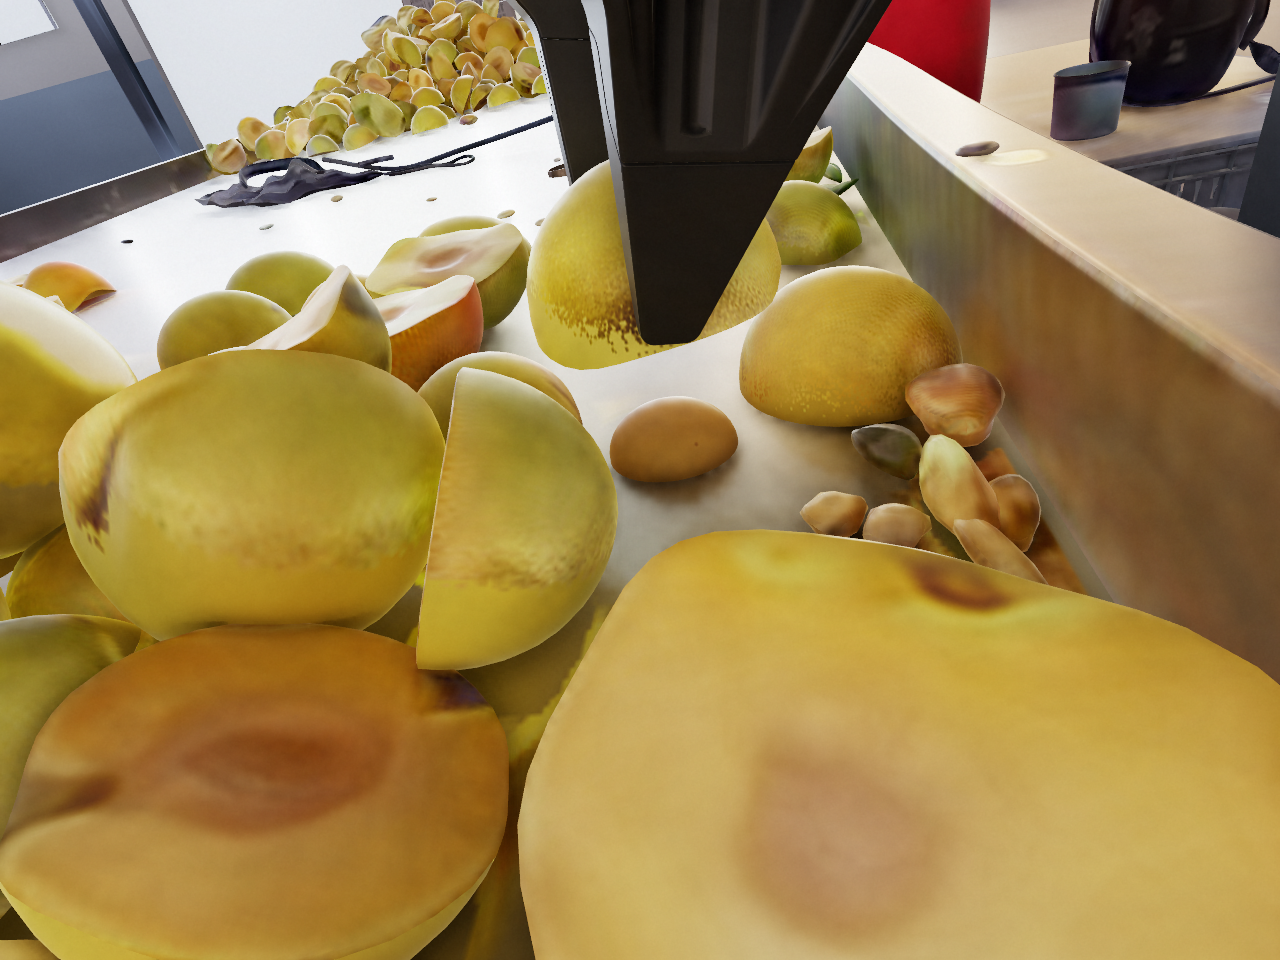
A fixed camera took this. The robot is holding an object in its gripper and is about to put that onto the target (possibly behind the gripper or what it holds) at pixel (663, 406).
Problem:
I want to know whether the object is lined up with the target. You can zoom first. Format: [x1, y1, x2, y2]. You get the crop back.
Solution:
[450, 220, 860, 630]
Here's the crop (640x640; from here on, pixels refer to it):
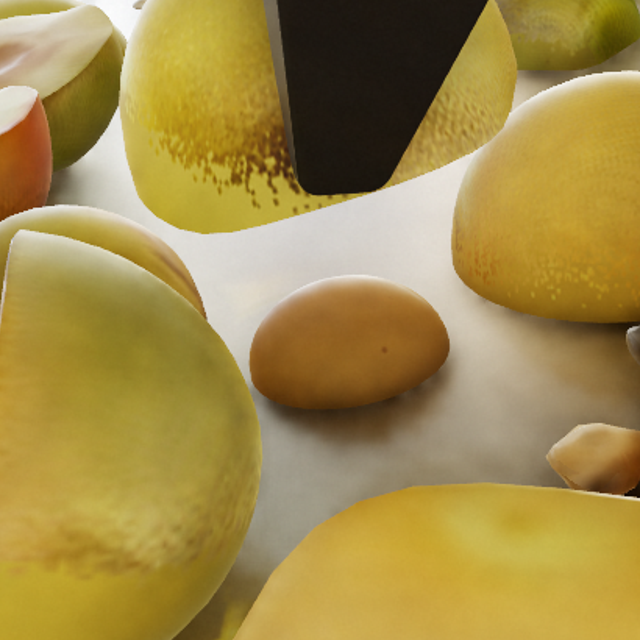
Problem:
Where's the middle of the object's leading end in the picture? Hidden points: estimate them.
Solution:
(319, 128)
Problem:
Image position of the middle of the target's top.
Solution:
(333, 290)
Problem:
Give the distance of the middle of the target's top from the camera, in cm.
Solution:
18.0 cm
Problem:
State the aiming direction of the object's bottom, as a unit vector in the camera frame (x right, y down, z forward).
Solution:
[0.27, 0.79, 0.55]
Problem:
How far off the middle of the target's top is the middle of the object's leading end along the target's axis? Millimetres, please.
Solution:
28.4 mm
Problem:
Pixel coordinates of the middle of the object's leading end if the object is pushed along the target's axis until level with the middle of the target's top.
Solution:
(353, 293)
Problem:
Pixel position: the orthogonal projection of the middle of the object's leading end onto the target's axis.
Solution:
(297, 127)
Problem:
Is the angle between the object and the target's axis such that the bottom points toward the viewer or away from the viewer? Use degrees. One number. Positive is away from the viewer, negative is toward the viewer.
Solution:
0
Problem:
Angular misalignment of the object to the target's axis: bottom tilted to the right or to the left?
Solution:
Right
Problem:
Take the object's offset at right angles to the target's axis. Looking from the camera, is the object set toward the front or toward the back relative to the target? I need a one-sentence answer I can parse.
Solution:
It is set toward the front.
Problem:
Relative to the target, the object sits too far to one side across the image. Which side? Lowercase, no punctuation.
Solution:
right
